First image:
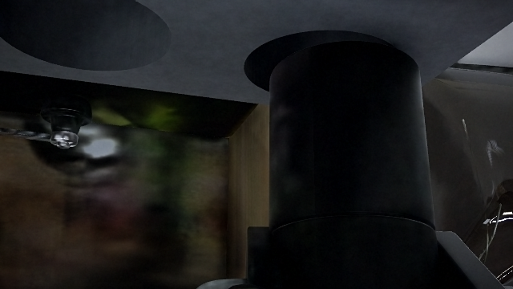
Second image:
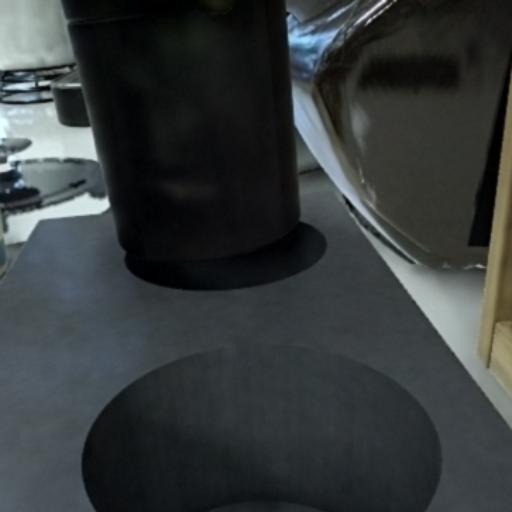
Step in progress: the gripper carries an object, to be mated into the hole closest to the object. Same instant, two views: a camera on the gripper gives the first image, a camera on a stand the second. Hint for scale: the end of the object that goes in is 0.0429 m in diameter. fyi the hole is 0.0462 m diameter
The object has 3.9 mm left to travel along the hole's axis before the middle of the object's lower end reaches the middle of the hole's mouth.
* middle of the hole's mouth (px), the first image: (322, 68)
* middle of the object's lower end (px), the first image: (343, 79)
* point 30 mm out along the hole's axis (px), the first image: (324, 166)
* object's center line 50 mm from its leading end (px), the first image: (351, 250)
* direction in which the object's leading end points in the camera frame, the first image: [0.01, -0.92, 0.38]
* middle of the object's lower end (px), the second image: (208, 224)
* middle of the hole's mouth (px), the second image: (224, 247)
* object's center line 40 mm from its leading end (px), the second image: (179, 37)
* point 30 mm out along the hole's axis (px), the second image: (214, 110)
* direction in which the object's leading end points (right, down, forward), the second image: [0.16, 0.85, 0.51]
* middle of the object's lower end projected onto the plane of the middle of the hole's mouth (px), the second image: (210, 240)
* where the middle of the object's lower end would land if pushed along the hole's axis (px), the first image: (343, 67)

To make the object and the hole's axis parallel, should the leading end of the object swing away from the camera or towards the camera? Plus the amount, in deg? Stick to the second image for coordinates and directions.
towards, 1°

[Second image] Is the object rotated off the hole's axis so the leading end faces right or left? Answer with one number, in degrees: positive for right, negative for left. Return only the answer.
4

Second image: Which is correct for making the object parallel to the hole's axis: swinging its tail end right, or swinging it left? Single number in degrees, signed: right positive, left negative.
4

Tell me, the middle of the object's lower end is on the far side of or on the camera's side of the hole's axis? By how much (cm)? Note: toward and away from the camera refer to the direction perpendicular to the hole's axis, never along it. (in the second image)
far side, 0.52 cm

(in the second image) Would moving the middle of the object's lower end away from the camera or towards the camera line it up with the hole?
towards

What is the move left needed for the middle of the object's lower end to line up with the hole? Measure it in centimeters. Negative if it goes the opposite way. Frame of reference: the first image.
0.60

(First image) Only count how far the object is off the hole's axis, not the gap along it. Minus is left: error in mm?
6.0 mm
